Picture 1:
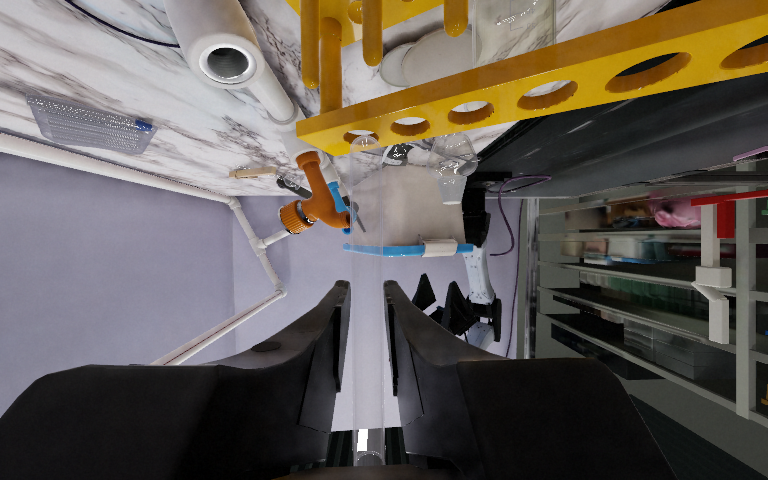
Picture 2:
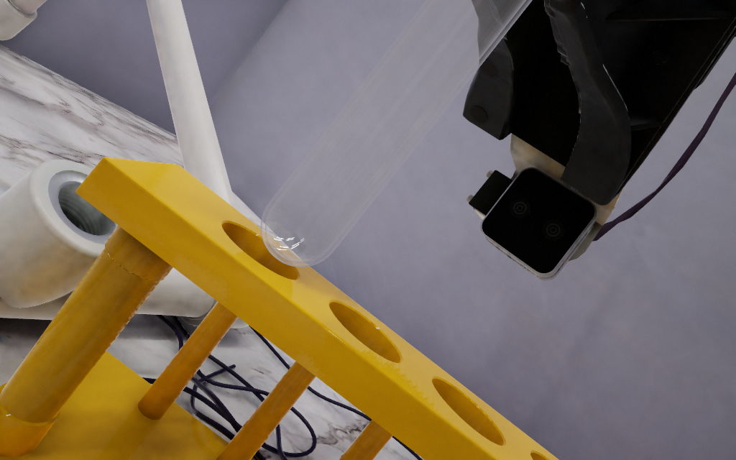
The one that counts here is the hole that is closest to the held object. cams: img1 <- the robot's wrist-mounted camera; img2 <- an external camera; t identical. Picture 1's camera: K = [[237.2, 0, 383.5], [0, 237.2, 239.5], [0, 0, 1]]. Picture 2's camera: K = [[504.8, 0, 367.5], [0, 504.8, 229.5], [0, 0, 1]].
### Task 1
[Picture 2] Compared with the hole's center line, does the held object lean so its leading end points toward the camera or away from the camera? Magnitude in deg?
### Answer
0 deg
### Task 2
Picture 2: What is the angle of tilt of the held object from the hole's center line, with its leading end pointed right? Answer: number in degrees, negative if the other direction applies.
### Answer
0
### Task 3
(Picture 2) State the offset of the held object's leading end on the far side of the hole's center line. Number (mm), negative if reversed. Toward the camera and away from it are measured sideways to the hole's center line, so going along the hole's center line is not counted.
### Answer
1.2
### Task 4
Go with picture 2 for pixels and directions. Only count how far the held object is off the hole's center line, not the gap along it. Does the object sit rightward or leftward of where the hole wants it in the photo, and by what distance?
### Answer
Rightward, 4.1 mm
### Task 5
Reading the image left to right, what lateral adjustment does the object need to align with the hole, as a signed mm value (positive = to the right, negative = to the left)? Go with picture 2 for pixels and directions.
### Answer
-4.1 mm
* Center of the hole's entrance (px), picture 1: [361, 138]
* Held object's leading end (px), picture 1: [365, 136]
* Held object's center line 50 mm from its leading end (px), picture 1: [366, 219]
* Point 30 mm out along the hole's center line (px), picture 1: [361, 186]
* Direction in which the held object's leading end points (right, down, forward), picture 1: [-0.01, -1.00, 0.00]
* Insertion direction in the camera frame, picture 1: [-0.01, -1.00, -0.01]
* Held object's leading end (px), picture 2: [277, 258]
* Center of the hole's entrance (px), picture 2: [261, 249]
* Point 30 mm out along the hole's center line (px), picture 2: [338, 151]
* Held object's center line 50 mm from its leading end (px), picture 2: [405, 94]
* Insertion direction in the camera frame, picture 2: [-0.62, 0.78, 0.08]
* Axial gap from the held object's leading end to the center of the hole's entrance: 0.4 mm
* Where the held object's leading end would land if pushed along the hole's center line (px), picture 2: [276, 259]
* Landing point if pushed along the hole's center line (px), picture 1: [365, 136]
